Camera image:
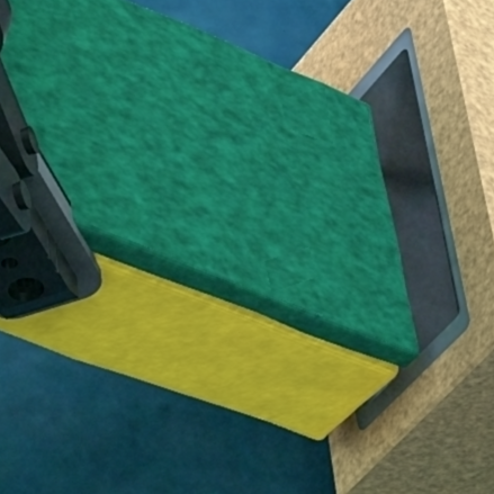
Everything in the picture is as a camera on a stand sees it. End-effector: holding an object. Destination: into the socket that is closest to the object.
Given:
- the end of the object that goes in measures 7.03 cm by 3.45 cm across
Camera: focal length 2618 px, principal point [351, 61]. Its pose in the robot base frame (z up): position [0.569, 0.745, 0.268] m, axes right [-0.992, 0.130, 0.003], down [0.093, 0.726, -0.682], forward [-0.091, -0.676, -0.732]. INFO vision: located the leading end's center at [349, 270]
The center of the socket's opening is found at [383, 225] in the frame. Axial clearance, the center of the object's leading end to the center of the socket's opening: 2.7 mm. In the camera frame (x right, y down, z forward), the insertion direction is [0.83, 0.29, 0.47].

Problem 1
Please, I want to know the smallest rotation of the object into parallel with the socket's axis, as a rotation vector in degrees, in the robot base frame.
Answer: [0, 5, 0]
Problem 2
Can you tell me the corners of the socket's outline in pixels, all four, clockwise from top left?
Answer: [408, 44], [460, 313], [358, 415], [316, 147]
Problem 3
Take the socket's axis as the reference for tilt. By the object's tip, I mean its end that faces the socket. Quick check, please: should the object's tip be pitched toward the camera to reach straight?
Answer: Yes
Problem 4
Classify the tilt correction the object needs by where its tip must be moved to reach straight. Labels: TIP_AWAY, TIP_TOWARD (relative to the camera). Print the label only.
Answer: TIP_TOWARD
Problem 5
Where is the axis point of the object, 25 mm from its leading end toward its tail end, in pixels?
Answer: [254, 233]
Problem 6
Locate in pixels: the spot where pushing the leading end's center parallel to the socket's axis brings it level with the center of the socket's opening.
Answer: [360, 274]
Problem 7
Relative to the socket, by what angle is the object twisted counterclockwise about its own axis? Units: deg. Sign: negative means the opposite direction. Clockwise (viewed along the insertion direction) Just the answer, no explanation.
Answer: 1
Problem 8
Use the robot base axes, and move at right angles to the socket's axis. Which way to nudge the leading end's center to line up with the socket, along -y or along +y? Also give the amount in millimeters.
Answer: 5.3 mm -y
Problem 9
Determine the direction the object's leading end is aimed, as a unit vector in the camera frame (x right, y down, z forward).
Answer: [0.78, 0.35, 0.52]
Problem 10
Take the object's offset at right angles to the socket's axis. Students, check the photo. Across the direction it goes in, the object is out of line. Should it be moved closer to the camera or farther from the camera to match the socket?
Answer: Closer
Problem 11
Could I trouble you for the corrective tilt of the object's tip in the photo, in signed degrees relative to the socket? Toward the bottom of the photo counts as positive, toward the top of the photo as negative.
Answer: -4°
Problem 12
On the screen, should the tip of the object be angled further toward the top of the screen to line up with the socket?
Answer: Yes
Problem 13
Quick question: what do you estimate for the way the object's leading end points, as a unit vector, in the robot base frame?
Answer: [-0.79, 0.00, -0.62]
